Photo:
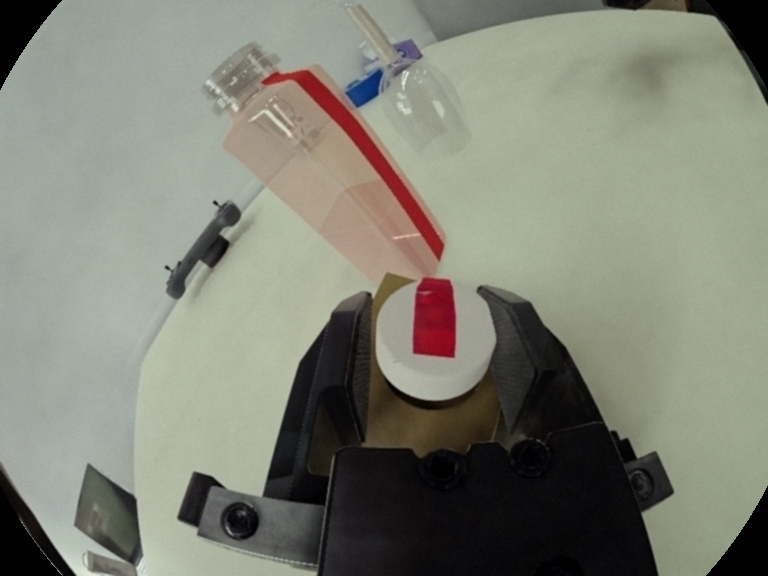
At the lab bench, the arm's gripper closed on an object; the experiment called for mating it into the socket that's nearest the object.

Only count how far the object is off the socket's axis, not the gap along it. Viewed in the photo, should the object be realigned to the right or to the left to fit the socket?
Right
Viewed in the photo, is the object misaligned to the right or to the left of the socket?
Left
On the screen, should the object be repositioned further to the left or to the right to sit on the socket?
It should be repositioned further to the right.
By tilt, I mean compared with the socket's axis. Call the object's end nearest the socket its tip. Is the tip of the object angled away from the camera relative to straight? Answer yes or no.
no
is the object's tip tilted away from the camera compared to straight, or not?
no
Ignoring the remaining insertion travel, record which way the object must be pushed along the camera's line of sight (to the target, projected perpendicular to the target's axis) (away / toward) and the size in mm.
Away, 0.7 mm
